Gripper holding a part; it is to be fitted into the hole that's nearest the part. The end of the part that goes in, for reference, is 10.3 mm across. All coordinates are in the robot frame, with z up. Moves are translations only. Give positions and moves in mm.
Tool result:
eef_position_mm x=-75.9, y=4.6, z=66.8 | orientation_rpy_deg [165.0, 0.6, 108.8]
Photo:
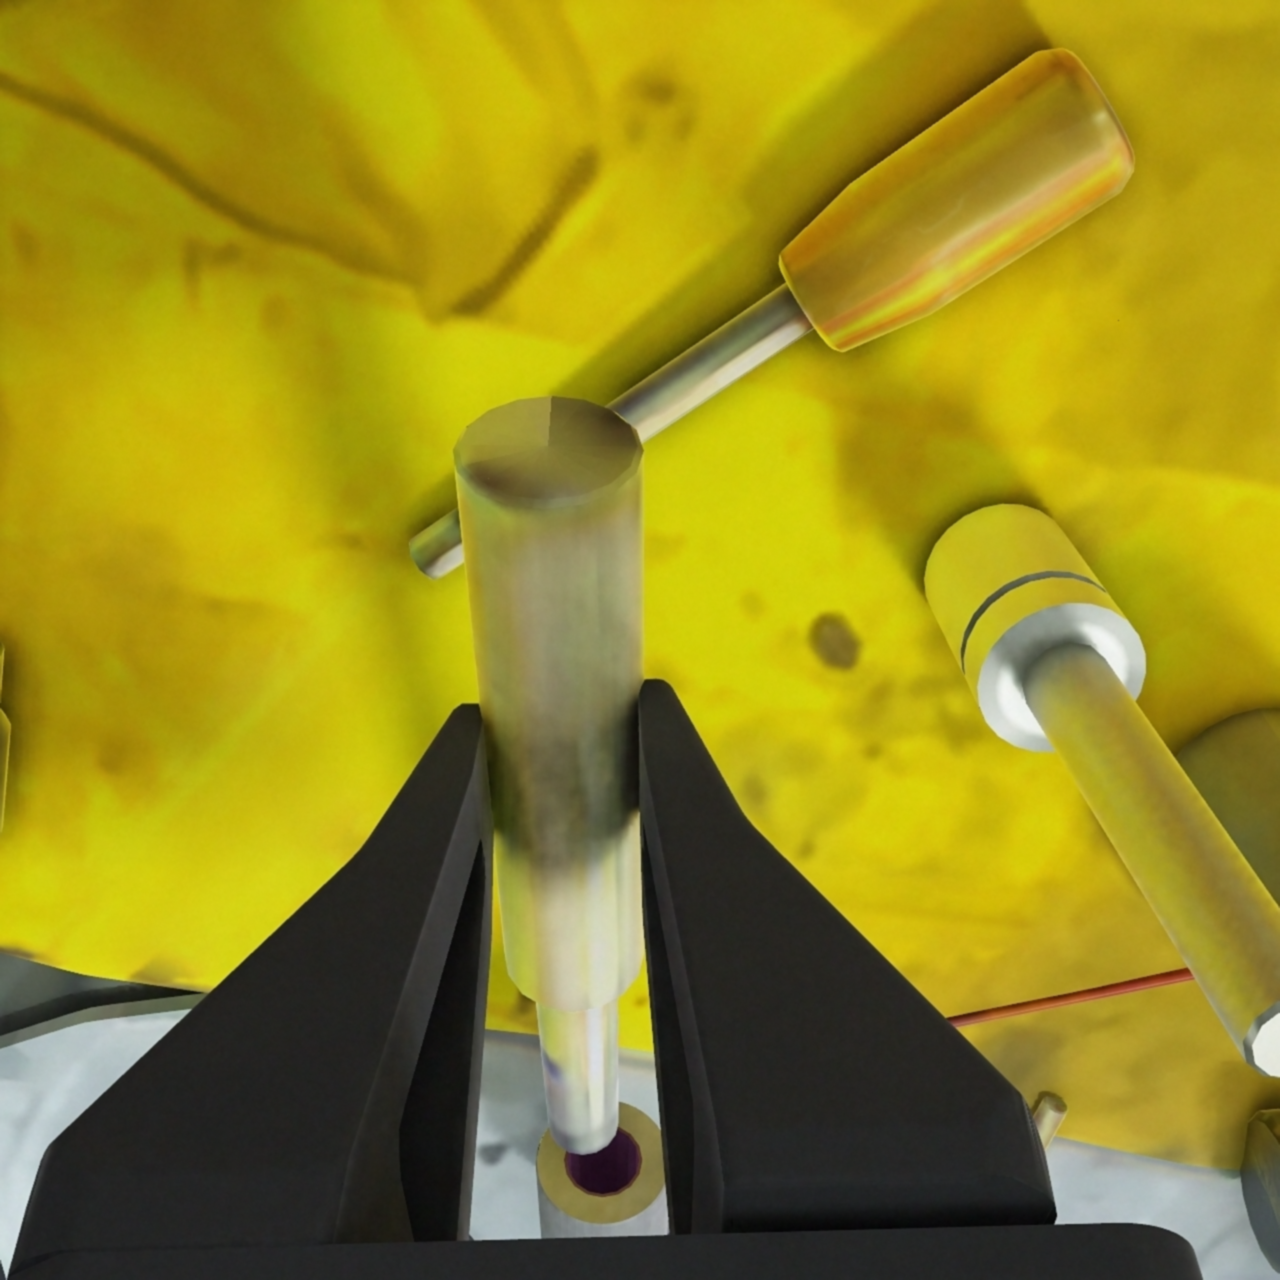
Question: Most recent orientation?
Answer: [165.0, 0.6, 108.8]
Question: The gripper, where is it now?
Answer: x=-75.9, y=4.6, z=66.8
